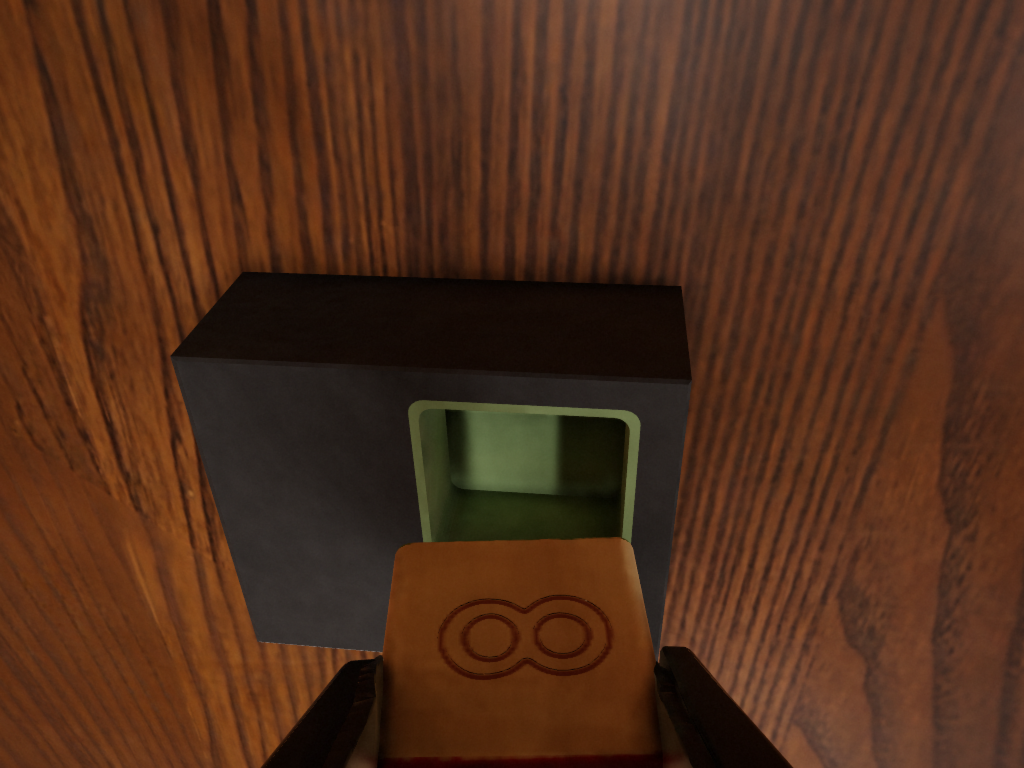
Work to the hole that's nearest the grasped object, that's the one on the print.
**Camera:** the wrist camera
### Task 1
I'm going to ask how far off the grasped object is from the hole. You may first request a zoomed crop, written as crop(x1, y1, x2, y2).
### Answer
crop(370, 250, 880, 760)
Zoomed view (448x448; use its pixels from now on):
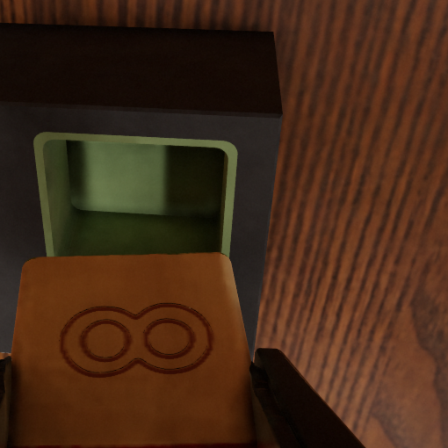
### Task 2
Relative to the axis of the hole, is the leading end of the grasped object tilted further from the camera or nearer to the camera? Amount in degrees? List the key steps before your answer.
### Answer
Leading end at (127, 322)
20 mm back along its center line: (131, 443)
If it were straight, that would be at (110, 443)
The difference has a component of 2.3 px nearer to the camera
At about 4.28 px/mm, that's 2.3 / 4.28 = 0.5 mm
Its back end leans asin(0.5 / 20) = 1° that way, so its leading end points further from the camera
Answer: 1° further
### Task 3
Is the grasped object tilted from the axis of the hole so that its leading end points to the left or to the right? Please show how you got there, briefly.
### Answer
Leading end at (127, 322)
20 mm back along its center line: (131, 443)
If it were straight, that would be at (110, 443)
The difference has a component of 21.2 px to the right
At about 7.6 px/mm, that's 21.2 / 7.6 = 2.8 mm
Its back end leans asin(2.8 / 20) = 8° that way, so its leading end points to the left
Answer: left
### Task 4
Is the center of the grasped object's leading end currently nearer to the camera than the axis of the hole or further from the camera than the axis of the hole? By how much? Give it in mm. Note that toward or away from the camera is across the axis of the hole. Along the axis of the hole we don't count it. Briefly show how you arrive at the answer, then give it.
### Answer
Leading end at (127, 322), hole at (135, 214)
Gap along the axis ≈ 25.1 mm
Pushed straight in, it lands at (143, 213)
Its miss has a component of 1.5 px nearer to the camera
Scale that way ≈ 4.06 px/mm
Offset = 1.5 / 4.06 = 0.4 mm
Answer: 0.4 mm nearer
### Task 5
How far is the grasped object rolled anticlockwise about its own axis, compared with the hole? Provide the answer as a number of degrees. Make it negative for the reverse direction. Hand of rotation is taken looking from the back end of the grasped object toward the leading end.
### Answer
-1
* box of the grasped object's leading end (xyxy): [21, 249, 231, 386]
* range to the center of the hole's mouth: 13.3 cm
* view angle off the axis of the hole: 42°
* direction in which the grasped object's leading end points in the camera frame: [-0.02, -0.55, 0.83]
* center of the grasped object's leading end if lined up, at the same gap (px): (118, 322)
